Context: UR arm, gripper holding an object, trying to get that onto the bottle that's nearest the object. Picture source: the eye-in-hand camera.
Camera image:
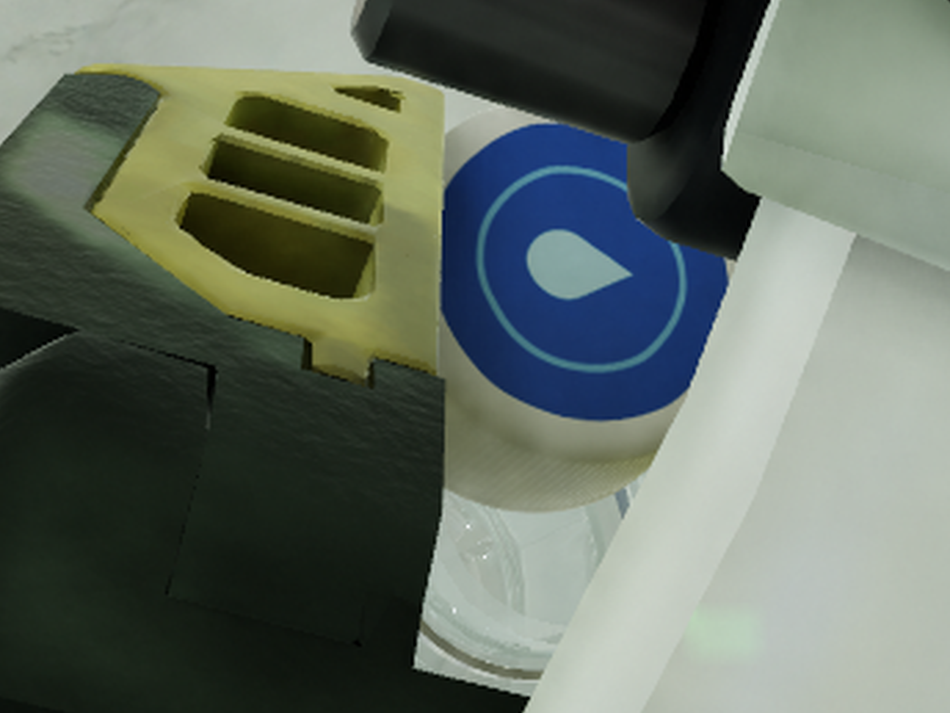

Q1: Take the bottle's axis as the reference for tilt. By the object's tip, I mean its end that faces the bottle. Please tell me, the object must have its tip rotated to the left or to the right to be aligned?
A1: To the right.
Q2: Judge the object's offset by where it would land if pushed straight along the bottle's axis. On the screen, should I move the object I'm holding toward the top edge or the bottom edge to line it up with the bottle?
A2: bottom
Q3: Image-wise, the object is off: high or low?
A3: High
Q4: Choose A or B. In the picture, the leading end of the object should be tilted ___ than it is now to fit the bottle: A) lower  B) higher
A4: B
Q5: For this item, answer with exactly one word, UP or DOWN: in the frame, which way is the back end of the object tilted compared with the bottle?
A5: UP
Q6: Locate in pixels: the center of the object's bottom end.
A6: (521, 332)
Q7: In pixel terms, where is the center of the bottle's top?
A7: (574, 486)
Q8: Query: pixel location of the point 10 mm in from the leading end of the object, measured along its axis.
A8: (560, 290)
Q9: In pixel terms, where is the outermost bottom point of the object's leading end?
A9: (527, 514)
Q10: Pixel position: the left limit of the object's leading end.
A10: (341, 316)
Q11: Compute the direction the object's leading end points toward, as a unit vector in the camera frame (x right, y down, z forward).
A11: [-0.34, 0.42, 0.84]
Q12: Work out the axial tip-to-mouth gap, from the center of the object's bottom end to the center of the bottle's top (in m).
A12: 0.004
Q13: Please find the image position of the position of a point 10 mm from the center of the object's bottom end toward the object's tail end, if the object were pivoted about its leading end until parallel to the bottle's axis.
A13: (549, 305)
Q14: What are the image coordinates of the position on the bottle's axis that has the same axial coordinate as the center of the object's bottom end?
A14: (584, 481)
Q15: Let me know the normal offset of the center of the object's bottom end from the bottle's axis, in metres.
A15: 0.013
